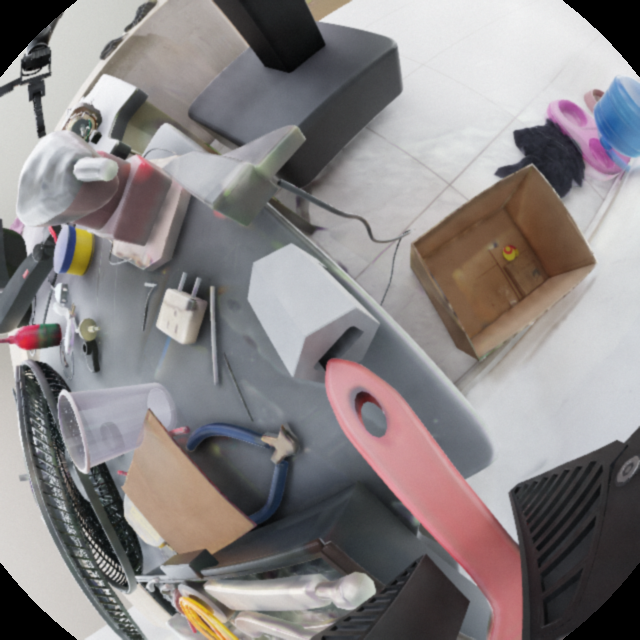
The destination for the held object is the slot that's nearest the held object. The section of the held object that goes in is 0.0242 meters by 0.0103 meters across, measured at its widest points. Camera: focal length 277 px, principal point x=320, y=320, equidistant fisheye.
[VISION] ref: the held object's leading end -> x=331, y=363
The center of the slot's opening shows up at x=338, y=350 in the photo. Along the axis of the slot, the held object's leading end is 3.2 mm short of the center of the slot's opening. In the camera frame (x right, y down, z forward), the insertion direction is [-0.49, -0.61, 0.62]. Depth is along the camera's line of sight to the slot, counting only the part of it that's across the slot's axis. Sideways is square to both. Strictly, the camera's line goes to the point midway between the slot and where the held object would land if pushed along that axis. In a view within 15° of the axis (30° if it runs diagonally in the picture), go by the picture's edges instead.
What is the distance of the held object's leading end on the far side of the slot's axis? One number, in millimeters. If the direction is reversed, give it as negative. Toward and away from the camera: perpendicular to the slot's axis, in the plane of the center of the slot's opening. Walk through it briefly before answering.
Leading end at x=331, y=363, slot at x=338, y=350
Gap along the axis ≈ 3.2 mm
Pushed straight in, it lands at x=328, y=358
Its miss has a component of 0.4 px away from the camera
Scale that way ≈ 1.21 px/mm
Offset = 0.4 / 1.21 = 0.3 mm
So: 0.3
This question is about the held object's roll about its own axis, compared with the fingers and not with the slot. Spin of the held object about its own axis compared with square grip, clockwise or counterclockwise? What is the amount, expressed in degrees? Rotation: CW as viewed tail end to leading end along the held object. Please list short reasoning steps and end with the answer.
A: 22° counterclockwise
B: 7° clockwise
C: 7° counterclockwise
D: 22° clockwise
Across its leading end, its midline runs from x=326, y=367 to x=336, y=360
Square in the fingers, that would run from x=328, y=368 to x=335, y=359
So it's rolled about 22° clockwise
So: D
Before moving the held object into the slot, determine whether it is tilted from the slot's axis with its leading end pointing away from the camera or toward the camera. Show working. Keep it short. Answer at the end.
If it were straight, the held object would be seen about 60° from end-on
It's seen about 56° from end-on
Its tail end leans 60 - 56 = 4° toward the camera, so its leading end points away from the camera
So: Away
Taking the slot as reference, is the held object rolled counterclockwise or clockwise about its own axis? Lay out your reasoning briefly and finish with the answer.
Across its leading end, its midline runs from x=326, y=367 to x=336, y=360
Matched to the slot, that would run from x=328, y=368 to x=335, y=359
So it's rolled about 23° clockwise
So: Clockwise
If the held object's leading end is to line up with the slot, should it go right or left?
Right
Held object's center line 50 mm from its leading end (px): x=407, y=458
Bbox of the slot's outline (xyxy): [311, 324, 364, 372]
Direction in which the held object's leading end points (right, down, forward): [-0.49, -0.56, 0.67]
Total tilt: 4°
